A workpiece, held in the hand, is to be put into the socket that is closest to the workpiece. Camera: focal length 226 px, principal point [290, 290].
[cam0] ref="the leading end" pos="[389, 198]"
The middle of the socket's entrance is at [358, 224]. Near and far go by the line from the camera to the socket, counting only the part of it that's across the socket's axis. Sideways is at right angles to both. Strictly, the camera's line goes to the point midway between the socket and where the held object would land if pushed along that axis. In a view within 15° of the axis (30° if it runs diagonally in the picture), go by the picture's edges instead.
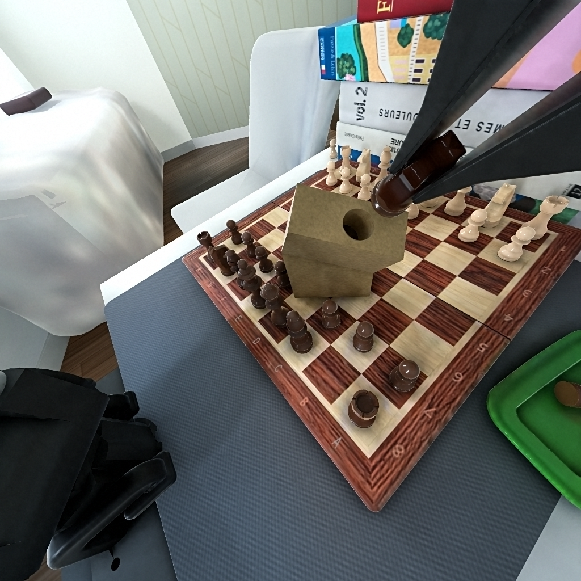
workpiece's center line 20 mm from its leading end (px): [414, 176]
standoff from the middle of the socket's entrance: 28.4 mm
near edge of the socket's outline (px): [347, 234]
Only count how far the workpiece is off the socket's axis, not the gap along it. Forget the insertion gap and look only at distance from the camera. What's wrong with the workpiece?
Too far from the camera.
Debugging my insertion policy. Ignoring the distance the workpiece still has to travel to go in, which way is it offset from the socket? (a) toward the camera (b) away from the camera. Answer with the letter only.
b
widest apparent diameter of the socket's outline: 33 px
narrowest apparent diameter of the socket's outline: 30 px
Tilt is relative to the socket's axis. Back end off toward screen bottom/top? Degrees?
Toward screen bottom, 2°
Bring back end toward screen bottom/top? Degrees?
Toward screen top, 2°
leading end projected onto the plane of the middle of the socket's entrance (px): [362, 224]
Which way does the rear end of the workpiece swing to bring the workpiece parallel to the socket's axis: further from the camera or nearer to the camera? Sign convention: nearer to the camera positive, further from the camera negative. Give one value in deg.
-8
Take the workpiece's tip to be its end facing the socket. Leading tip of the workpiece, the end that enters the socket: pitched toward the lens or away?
Away
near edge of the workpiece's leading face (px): [375, 211]
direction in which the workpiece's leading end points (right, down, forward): [-0.06, 0.02, 1.00]
